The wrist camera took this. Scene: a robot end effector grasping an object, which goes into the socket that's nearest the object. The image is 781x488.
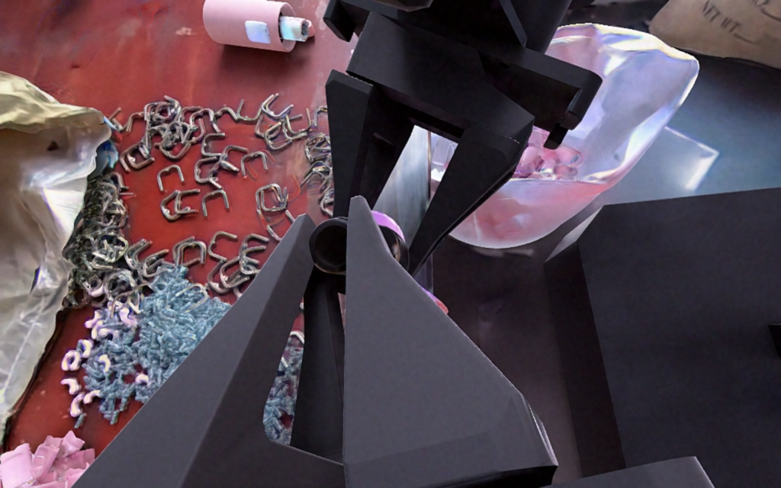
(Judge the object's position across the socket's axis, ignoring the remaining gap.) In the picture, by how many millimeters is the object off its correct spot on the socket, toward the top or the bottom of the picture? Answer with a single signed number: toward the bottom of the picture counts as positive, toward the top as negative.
+7.1 mm
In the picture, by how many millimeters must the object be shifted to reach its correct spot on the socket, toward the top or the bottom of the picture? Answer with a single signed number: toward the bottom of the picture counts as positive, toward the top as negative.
-7.1 mm
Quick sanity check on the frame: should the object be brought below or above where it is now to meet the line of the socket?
Above
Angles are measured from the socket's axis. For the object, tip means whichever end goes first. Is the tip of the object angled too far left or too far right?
Too far right
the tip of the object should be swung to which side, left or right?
left
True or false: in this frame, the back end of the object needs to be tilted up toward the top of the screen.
True
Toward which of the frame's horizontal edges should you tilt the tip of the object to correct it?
Toward the bottom edge
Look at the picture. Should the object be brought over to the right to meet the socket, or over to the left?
left
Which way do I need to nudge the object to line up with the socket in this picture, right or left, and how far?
Left, 4.1 mm
